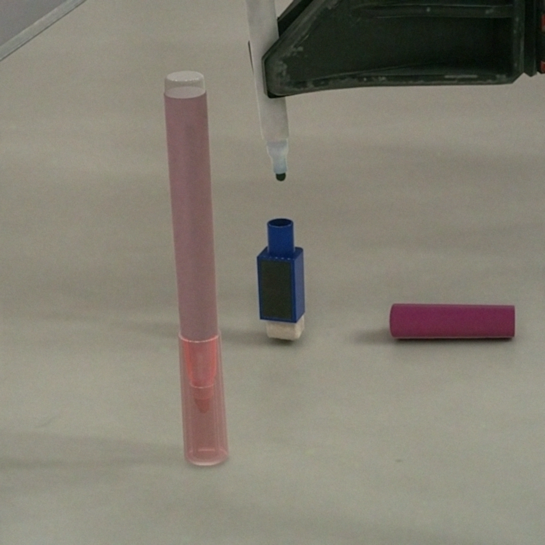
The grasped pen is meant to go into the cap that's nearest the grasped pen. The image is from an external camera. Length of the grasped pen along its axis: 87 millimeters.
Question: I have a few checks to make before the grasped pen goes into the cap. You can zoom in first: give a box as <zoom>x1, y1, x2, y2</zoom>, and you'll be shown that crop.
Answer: <zoom>230, 100, 380, 250</zoom>
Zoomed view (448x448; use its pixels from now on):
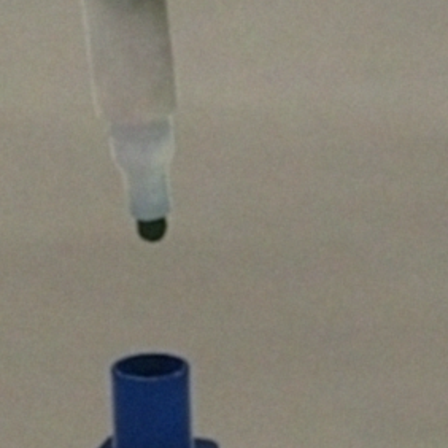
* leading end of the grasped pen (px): [153, 242]
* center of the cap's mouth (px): [150, 365]
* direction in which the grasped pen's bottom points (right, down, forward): [0.12, 0.91, 0.41]
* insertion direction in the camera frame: [0.04, 0.92, 0.38]
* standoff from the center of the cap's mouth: 13.5 mm
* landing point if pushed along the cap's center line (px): [158, 356]
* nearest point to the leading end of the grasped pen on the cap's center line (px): [145, 250]

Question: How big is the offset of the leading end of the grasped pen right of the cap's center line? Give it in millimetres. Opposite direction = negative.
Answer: 1.0

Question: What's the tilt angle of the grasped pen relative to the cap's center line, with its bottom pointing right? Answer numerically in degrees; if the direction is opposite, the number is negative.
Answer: 4

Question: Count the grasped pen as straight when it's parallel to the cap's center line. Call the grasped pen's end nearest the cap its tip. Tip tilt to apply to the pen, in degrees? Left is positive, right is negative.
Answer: +4°

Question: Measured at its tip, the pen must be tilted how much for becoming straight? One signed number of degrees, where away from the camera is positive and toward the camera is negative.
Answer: -2°

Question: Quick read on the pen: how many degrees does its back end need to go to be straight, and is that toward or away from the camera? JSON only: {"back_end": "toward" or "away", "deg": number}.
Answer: {"back_end": "away", "deg": 2}

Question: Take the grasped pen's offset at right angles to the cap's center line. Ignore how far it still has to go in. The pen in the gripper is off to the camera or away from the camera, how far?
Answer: Away from the camera, 2.7 mm.

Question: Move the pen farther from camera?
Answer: No
